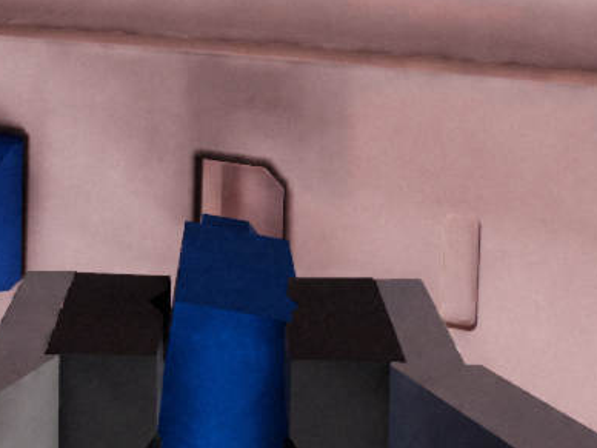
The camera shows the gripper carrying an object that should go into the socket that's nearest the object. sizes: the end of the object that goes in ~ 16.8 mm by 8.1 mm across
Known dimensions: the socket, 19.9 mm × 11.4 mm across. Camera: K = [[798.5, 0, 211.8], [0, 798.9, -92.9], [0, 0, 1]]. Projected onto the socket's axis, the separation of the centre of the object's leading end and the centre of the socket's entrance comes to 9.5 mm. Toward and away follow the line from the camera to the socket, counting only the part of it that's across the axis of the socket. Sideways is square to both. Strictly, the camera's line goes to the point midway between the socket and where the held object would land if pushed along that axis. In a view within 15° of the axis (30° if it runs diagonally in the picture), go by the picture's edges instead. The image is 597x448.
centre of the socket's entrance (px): (240, 238)
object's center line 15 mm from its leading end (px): (221, 357)
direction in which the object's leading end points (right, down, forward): [0.02, -0.03, 1.00]
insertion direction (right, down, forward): [0.27, -0.01, 0.96]
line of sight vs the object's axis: 27°
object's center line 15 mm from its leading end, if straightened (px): (185, 350)
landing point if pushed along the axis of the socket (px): (241, 251)

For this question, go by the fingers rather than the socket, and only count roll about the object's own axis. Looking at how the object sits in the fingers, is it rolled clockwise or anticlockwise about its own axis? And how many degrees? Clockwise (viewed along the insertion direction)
clockwise, 9°

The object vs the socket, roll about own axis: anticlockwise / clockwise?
clockwise

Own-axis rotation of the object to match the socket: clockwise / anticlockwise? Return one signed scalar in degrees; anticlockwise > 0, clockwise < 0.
8

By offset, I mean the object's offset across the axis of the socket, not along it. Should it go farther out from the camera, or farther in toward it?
Farther in toward the camera, 1.5 mm.

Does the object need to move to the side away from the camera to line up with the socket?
No

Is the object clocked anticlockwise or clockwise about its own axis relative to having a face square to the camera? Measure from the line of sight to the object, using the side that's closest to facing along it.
clockwise

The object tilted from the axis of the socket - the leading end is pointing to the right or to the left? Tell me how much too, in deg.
left, 14°
